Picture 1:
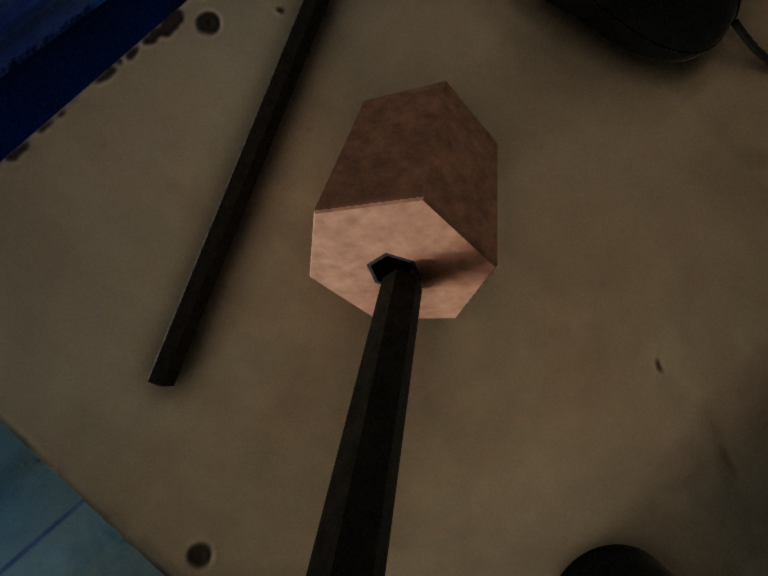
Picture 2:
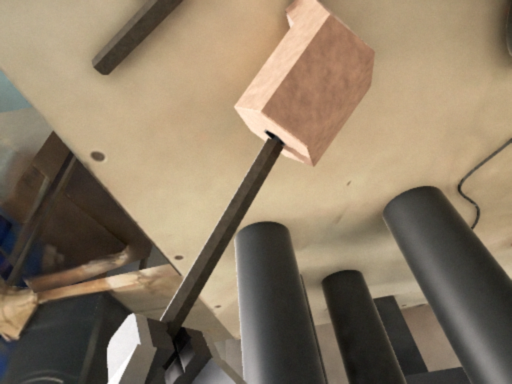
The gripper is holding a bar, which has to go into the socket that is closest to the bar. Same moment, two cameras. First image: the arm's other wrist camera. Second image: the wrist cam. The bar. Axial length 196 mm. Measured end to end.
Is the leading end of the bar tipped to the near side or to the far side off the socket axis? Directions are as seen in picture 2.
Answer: Far side
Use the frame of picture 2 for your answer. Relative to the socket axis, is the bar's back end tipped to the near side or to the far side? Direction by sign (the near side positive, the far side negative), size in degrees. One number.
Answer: +9
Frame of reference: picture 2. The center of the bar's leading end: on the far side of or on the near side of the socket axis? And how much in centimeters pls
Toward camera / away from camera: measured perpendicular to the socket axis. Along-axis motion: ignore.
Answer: Far side, 0.24 cm
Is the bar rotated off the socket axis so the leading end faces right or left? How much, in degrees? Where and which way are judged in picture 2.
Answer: Left, 5°
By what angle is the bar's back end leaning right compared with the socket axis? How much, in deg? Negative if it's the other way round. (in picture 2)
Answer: +5
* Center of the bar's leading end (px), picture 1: [402, 284]
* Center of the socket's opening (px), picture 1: [393, 272]
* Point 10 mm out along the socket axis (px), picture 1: [386, 306]
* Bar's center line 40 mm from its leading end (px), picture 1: [371, 446]
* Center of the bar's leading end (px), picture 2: [274, 144]
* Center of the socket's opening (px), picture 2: [274, 137]
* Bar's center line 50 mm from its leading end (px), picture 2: [222, 233]
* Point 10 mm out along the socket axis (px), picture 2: [262, 154]
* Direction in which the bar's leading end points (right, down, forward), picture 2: [0.49, -0.85, 0.18]
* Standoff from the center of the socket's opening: 0.19 cm
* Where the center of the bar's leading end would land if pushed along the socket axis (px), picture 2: [276, 140]
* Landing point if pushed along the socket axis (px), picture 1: [403, 278]
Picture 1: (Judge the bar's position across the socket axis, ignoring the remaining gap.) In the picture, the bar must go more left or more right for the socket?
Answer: More left
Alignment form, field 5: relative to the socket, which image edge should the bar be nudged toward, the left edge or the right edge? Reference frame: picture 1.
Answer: Left edge
